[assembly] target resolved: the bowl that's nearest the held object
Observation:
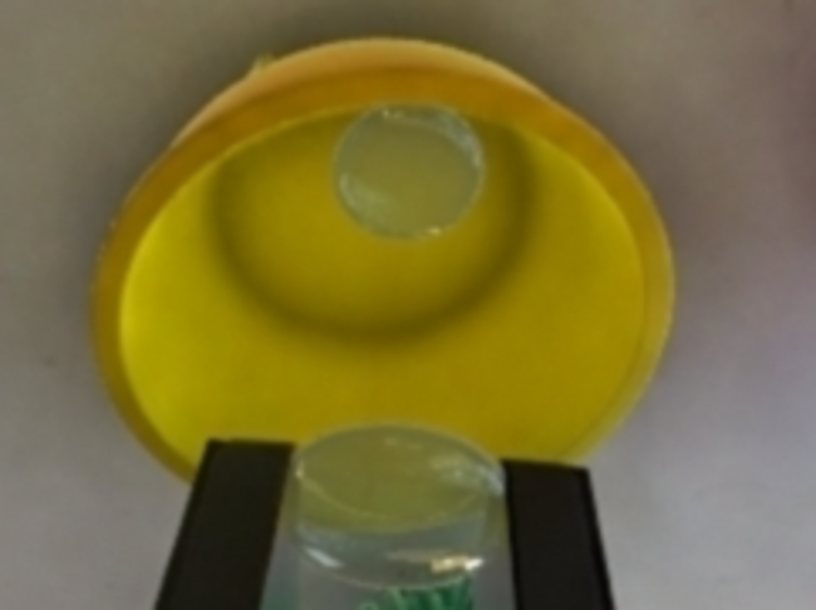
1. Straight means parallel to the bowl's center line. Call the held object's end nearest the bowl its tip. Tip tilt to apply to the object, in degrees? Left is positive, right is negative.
+9°
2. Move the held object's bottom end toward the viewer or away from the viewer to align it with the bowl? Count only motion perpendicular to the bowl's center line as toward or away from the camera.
Toward
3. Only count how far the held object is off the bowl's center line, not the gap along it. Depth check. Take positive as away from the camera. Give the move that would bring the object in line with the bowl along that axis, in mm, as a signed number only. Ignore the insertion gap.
-2.1
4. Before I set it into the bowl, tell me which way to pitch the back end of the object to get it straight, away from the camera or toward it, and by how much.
Toward the camera by 10°
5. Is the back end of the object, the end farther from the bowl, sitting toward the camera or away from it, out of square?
Away from it
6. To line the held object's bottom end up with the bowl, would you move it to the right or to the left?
Right
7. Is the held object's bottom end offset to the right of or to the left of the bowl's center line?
Left
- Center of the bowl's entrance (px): (388, 347)
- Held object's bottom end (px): (396, 477)
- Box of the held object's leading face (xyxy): [284, 410, 510, 533]
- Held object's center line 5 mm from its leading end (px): (393, 531)
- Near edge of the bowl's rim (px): (360, 106)
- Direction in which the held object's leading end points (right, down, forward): [0.06, -0.66, 0.75]
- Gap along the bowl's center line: 1.50 cm
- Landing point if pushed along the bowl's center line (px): (383, 363)
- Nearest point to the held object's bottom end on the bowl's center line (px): (402, 459)
